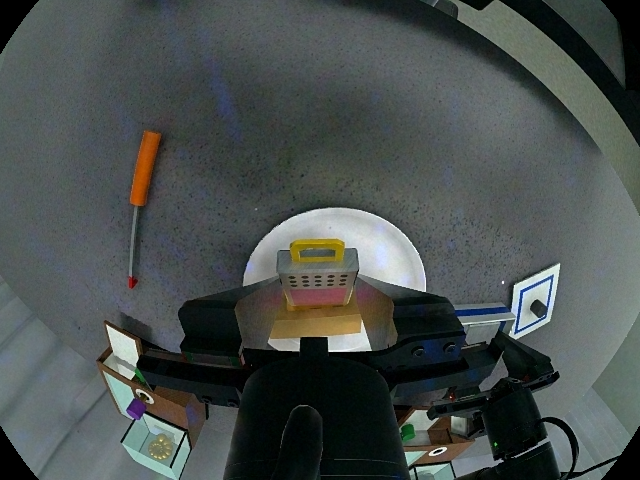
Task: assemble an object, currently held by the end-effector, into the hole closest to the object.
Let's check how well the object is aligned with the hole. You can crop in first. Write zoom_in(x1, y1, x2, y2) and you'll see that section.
zoom_in(250, 180, 400, 330)
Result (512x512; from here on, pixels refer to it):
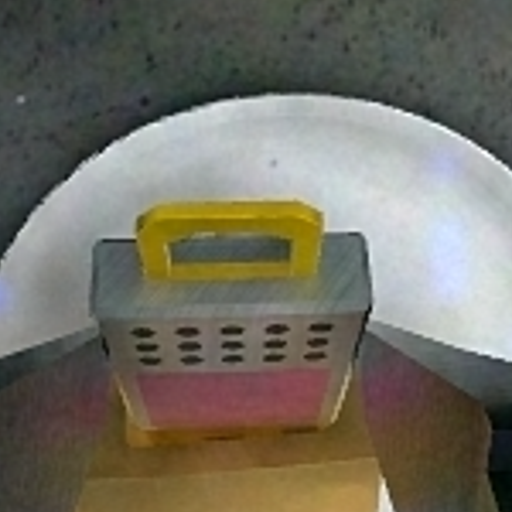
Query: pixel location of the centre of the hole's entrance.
(224, 408)
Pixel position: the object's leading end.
(234, 399)
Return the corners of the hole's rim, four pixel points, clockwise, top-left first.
(126, 386), (322, 368), (329, 430), (124, 447)
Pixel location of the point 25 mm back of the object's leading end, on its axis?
(232, 363)
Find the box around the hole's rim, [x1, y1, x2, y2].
[124, 368, 329, 447]
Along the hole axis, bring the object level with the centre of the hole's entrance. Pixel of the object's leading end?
(236, 407)
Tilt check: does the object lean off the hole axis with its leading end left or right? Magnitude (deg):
4° left
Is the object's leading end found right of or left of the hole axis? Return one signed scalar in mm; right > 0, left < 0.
3
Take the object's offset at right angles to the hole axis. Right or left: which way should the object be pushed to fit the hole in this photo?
It should be pushed to the left.
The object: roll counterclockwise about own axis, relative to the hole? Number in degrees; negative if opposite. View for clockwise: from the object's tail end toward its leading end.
-1
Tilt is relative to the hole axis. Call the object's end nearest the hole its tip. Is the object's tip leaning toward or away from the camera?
It's leaning away from the camera.
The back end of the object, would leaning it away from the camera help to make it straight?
Yes
